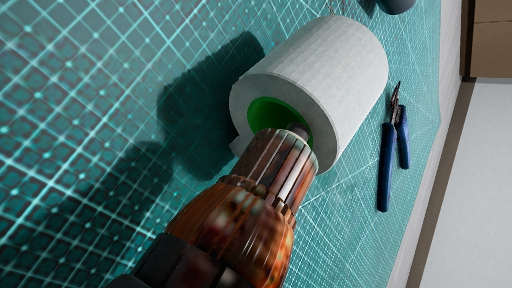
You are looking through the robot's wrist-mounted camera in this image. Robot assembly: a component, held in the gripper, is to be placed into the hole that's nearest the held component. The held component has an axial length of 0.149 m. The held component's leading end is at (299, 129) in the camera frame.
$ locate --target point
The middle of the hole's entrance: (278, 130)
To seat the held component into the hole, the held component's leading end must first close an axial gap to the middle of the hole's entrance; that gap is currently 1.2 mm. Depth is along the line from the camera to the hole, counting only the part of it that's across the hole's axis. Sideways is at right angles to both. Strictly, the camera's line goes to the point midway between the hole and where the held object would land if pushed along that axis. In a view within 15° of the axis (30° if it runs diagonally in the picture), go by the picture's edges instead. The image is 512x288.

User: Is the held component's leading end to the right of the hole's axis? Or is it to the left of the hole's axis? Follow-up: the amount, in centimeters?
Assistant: 0.47 cm right
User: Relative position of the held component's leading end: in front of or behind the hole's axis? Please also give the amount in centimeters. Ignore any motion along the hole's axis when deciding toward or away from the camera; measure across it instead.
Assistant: 0.81 cm in front
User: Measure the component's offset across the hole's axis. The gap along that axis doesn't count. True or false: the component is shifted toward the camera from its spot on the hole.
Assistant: True
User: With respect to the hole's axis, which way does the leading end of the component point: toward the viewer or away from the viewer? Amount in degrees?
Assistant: 5° toward
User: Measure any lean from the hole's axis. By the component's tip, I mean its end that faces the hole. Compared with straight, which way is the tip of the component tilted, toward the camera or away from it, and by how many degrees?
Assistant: Toward the camera, 5°
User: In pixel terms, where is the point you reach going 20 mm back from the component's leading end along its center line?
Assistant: (266, 185)
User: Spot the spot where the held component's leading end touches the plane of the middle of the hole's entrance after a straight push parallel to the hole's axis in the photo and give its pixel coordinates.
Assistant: (301, 127)
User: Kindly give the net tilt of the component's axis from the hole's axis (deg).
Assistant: 9
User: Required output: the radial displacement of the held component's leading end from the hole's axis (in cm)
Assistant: 0.94
